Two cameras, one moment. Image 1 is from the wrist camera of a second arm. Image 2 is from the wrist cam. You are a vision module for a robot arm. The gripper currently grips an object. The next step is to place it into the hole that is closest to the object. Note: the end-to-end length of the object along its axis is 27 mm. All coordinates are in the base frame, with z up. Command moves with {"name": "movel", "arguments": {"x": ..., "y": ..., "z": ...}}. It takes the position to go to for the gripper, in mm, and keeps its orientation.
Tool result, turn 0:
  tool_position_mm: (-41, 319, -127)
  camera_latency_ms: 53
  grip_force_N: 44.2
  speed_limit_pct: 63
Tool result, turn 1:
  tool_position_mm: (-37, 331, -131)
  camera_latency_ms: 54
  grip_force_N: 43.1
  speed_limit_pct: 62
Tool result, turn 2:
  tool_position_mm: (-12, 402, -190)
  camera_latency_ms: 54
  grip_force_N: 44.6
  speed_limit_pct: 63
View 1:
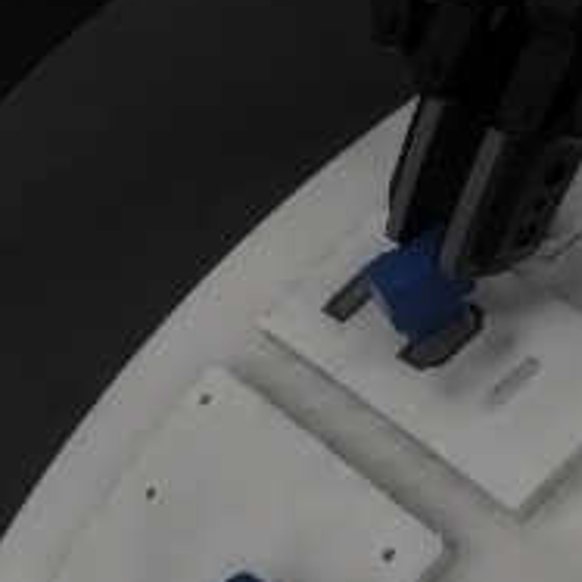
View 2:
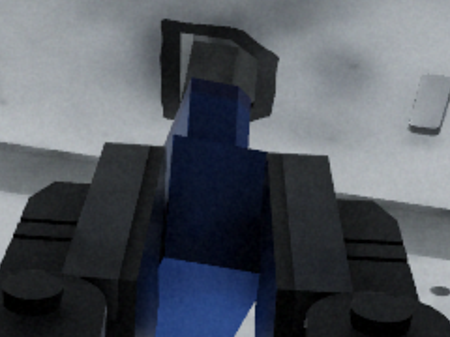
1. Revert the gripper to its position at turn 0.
{"name": "movel", "arguments": {"x": -41, "y": 319, "z": -127}}

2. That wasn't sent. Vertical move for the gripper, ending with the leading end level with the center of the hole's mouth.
{"name": "movel", "arguments": {"x": -12, "y": 402, "z": -197}}

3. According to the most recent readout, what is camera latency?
54 ms

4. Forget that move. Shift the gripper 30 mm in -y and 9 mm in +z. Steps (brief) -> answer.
Now at (-12, 402, -190)
Move by (0, -30, 9)
x: -12 + 0 = -12
y: 402 - 30 = 372
z: -190 + 9 = -181
Final answer: {"name": "movel", "arguments": {"x": -12, "y": 372, "z": -181}}
